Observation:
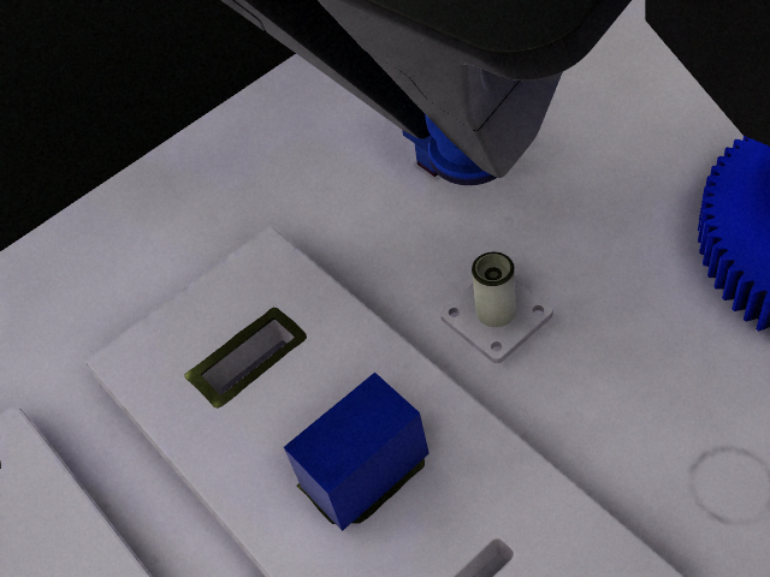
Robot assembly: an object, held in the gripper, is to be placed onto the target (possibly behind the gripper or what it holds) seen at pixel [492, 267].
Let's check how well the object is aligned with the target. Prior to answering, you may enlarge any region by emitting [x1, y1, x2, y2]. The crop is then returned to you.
[350, 100, 570, 320]
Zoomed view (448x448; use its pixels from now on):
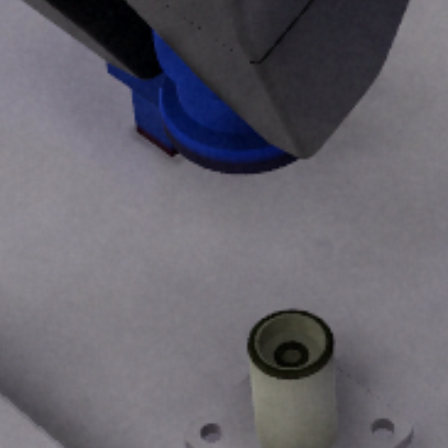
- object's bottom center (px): (247, 115)
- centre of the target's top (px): (290, 341)
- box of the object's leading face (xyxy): [163, 53, 333, 179]
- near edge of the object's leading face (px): (253, 180)
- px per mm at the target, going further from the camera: 8.1
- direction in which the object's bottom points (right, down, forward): [0.16, 0.56, 0.81]
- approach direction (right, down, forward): [0.13, 0.60, 0.79]
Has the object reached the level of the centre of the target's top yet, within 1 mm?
no
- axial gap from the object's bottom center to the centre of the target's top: 30.4 mm
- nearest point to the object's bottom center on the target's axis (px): (273, 121)
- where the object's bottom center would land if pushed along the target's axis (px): (267, 335)
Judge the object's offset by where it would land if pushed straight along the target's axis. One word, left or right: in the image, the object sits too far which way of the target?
left
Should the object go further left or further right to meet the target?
right
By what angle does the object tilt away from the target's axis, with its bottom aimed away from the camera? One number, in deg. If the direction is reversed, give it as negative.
2
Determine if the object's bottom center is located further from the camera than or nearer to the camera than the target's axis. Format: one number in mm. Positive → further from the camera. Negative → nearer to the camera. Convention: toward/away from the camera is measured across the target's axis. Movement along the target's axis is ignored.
1.0
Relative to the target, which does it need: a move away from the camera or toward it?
toward
